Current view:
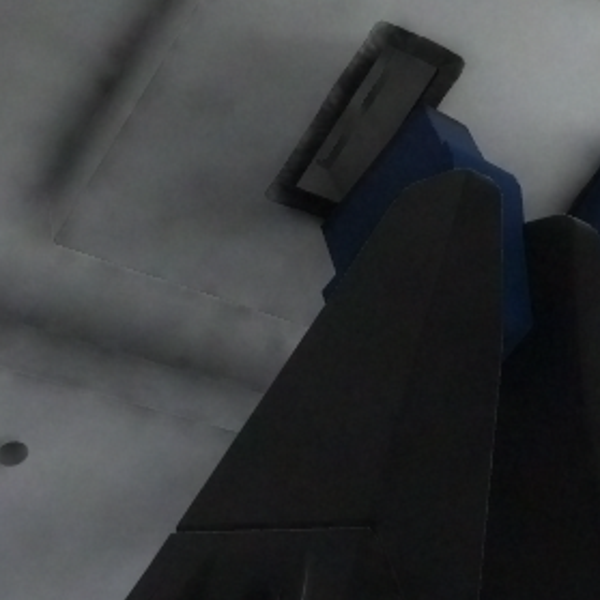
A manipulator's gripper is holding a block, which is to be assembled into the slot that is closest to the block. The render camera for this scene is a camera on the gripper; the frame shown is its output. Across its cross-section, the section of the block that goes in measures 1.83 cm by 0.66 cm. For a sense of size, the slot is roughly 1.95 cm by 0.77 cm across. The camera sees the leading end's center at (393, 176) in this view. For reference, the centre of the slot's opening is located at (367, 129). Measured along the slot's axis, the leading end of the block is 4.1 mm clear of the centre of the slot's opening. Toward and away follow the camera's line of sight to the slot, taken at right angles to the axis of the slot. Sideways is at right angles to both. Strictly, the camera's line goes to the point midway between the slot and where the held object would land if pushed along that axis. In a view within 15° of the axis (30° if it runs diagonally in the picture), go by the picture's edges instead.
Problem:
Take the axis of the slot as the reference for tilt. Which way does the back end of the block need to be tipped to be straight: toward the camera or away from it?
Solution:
The back end needs to be tipped toward the camera.

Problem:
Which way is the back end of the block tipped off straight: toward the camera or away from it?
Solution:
The back end is tipped away from the camera.

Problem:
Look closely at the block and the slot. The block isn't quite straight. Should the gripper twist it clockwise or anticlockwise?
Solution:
anticlockwise

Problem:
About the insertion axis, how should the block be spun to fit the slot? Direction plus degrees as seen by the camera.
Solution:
CCW 3°

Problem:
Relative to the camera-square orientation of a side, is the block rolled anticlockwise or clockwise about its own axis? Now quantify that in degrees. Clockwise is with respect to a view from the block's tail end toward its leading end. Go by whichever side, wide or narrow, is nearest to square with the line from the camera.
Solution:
Anticlockwise, 33 degrees

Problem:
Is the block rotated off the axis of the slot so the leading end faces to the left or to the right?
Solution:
Right

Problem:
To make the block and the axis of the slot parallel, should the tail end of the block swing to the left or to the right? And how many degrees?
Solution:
Right, 5 degrees

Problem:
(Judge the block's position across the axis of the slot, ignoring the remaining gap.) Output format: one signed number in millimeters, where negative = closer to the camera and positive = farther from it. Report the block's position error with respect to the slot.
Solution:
4.2

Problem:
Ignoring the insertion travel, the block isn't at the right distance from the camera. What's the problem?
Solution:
It's too far from the camera.

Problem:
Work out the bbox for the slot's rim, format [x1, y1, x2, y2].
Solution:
[293, 43, 442, 210]

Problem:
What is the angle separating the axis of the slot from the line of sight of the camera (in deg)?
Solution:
35 degrees

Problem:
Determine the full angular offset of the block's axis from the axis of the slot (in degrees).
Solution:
5 degrees
